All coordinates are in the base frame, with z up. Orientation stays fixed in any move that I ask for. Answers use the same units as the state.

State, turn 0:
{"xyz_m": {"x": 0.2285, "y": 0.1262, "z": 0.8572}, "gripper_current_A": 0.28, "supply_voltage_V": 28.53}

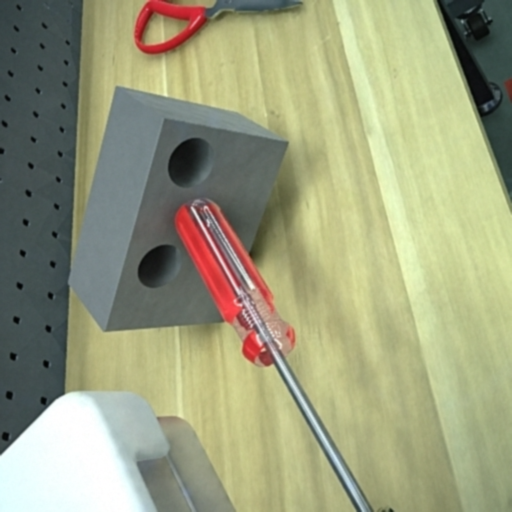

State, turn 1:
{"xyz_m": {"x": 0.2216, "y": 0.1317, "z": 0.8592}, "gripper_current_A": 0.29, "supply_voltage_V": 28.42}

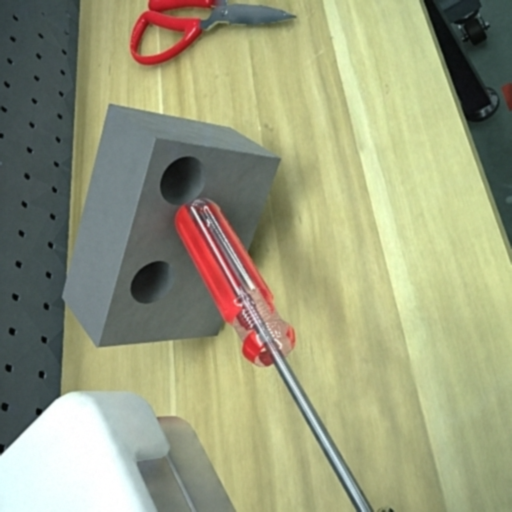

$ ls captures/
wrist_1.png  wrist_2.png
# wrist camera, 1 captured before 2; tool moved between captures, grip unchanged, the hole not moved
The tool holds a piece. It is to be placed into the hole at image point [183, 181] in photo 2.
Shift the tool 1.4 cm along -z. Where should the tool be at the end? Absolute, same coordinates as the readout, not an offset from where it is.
{"x": 0.2216, "y": 0.1317, "z": 0.8452}
